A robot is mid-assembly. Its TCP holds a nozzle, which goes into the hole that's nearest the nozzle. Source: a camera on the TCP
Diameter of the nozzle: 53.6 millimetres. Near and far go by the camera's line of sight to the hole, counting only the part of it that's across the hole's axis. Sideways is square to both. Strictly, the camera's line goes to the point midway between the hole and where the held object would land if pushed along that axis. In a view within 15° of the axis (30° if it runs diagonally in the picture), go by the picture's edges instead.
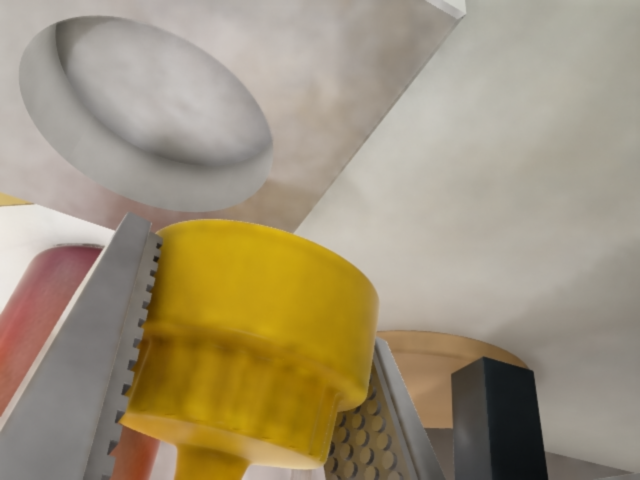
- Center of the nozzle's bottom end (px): (262, 286)
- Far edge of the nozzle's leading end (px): (238, 320)
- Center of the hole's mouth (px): (151, 134)
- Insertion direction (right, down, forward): [0.12, -0.81, 0.57]
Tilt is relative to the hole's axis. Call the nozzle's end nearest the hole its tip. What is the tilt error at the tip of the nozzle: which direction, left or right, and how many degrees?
Right, 2°
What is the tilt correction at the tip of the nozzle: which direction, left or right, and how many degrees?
Left, 2°
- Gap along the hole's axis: 22.3 mm
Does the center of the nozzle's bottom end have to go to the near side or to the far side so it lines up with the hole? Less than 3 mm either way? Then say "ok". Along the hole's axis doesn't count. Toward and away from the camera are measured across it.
Near side
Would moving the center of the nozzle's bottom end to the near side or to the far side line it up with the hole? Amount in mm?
Near side, 11.2 mm
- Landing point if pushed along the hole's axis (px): (279, 210)
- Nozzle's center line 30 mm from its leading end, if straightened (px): (232, 421)
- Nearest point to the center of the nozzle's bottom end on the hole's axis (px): (114, 212)
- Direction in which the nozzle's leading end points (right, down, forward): [0.19, -0.84, 0.51]
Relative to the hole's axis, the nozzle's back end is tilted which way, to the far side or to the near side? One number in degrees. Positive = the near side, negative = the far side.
-5
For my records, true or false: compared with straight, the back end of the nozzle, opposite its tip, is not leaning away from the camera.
False
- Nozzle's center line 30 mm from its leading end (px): (224, 422)
